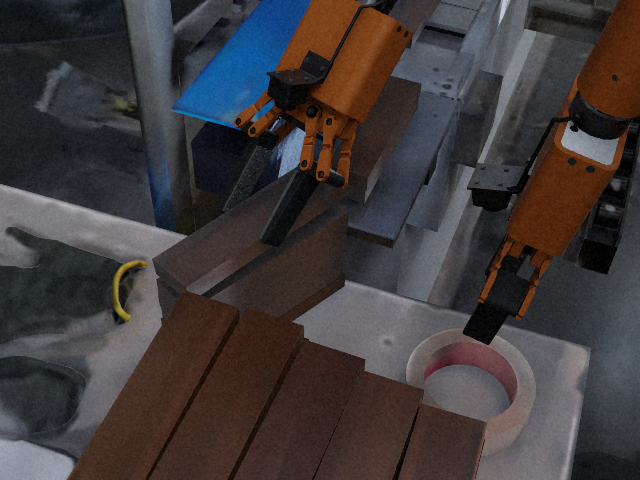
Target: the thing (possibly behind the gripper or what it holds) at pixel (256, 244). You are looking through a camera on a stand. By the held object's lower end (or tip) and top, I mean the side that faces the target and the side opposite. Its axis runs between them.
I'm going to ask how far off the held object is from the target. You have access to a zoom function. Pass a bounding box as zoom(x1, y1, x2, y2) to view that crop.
zoom(120, 130, 450, 460)
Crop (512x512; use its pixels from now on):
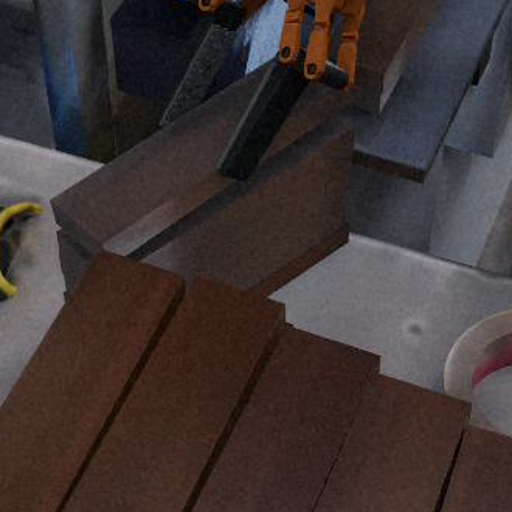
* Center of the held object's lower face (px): (211, 159)
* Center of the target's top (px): (211, 176)
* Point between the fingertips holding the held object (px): (198, 153)
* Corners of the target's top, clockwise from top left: (55, 231), (303, 85), (356, 126), (106, 282)
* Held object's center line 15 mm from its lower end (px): (208, 138)
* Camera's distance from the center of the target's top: 74.8 cm
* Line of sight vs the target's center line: 44°
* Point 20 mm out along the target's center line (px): (210, 151)
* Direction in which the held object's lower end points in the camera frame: [0.06, 0.71, 0.70]
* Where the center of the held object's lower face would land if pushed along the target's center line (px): (212, 177)
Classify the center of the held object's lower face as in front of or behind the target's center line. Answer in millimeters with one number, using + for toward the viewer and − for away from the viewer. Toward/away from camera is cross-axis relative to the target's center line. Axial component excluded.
0.3
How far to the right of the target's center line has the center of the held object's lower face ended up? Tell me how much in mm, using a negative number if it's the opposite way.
0.0
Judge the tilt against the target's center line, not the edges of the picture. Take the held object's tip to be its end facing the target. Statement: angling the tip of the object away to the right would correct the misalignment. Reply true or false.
false
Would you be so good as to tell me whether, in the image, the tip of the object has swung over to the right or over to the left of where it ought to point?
It has swung 5° over to the right.
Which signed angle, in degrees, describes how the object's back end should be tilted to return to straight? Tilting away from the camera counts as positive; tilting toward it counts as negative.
-2°
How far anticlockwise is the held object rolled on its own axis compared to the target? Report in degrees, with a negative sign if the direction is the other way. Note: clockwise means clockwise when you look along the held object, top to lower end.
1
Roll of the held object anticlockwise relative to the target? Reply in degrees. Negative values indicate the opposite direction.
1
